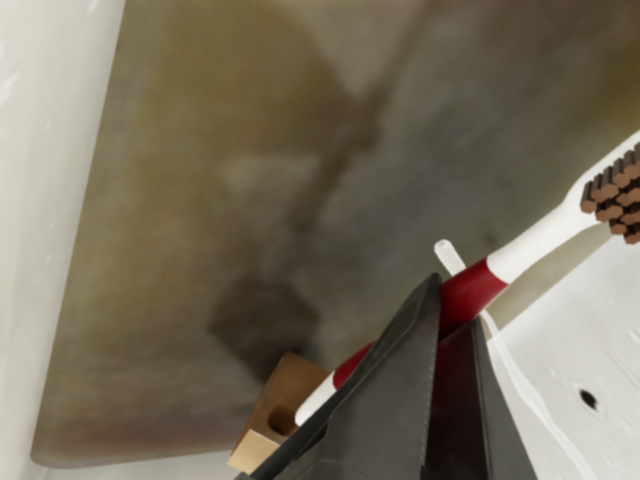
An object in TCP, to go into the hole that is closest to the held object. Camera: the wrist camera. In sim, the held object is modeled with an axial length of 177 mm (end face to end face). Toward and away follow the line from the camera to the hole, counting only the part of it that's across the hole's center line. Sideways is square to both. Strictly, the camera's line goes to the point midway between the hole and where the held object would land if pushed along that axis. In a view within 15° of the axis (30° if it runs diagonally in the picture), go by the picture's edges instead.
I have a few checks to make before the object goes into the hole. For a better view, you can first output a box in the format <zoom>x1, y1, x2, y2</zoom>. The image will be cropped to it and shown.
<zoom>240, 370, 340, 470</zoom>
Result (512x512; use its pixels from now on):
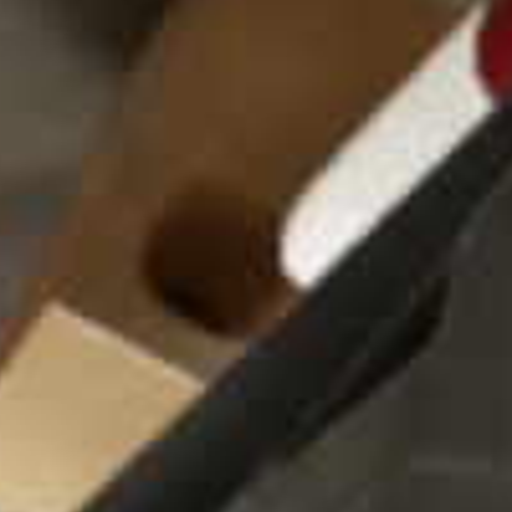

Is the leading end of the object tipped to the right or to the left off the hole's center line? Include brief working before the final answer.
Leading end at [300, 266]
10 mm back along its center line: [361, 220]
If it were straight, that would be at [344, 211]
The difference has a component of 19.3 px to the right
At about 12.86 px/mm, that's 19.3 / 12.86 = 1.5 mm
Its rear end leans asin(1.5 / 10) = 9° that way, so its leading end points to the left
Answer: left
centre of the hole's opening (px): [221, 259]
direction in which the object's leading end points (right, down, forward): [-0.51, 0.58, 0.63]
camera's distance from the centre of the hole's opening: 23.6 cm
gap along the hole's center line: 5.8 mm
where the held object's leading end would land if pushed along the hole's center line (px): [275, 297]
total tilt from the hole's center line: 9°
